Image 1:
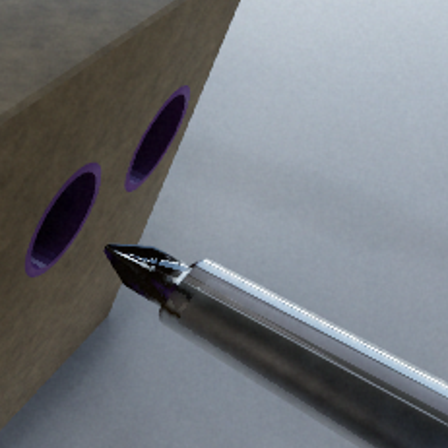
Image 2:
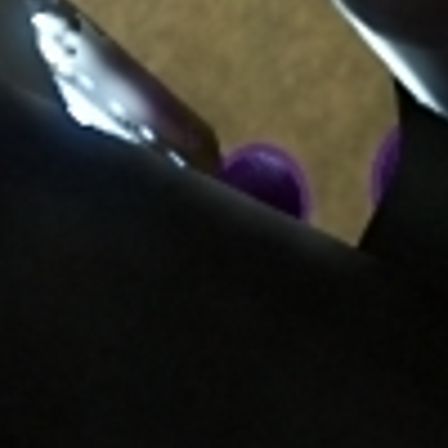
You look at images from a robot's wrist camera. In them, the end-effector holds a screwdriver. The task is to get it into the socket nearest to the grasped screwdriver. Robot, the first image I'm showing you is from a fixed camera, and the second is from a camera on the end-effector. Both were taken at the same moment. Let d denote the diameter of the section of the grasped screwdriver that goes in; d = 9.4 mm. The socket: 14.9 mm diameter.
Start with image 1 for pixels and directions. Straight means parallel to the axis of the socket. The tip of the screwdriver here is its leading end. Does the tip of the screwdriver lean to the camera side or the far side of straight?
It leans to the far side, by 9°.
